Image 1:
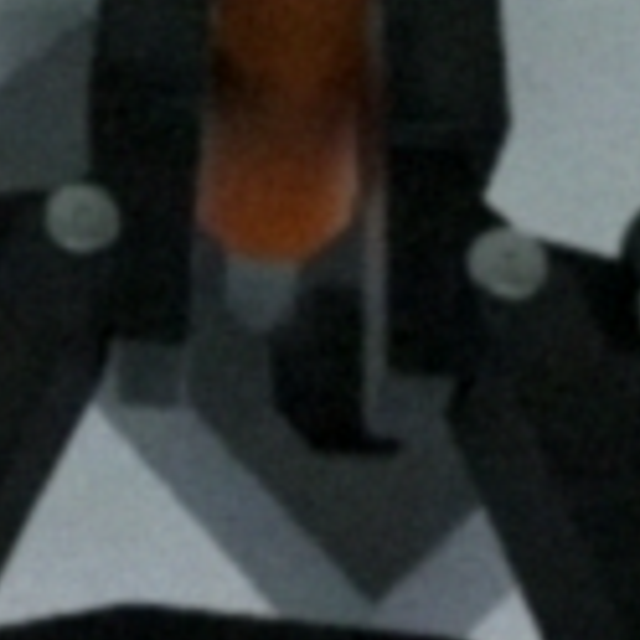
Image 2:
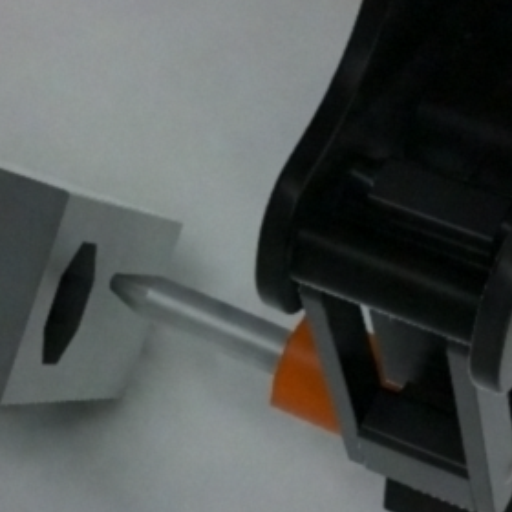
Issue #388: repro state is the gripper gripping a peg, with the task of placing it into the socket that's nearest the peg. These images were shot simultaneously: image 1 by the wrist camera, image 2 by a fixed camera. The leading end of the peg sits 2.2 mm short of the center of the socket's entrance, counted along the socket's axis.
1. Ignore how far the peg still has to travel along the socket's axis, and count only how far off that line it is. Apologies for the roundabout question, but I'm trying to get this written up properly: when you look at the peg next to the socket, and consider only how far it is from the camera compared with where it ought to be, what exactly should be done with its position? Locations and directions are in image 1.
Move it closer to the camera

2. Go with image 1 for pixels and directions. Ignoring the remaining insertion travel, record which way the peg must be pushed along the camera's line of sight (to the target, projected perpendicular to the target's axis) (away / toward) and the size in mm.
Toward, 4 mm

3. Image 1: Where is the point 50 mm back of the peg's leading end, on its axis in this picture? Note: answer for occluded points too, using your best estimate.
x=285, y=32

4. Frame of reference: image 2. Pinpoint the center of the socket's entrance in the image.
x=69, y=304

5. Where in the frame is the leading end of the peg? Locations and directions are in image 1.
x=256, y=322

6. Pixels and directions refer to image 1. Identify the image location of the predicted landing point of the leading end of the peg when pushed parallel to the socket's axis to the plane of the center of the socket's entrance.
x=257, y=332

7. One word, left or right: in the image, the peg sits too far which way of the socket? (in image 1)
left

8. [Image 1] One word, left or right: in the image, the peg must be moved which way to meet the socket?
right

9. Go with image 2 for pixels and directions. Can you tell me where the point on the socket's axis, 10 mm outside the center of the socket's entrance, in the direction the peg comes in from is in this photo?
x=142, y=329

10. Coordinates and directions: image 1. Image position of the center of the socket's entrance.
x=352, y=367

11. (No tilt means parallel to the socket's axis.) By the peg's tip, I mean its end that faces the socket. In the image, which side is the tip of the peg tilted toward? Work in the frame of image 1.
Left

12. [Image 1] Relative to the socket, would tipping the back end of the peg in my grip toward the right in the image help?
No

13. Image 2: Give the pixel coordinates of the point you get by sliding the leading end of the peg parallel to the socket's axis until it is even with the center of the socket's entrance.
x=96, y=274

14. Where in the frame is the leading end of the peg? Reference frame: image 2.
x=112, y=280

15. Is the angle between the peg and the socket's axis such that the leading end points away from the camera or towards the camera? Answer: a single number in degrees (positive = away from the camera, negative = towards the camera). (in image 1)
1

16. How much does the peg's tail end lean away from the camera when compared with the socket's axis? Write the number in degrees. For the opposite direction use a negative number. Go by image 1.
-1
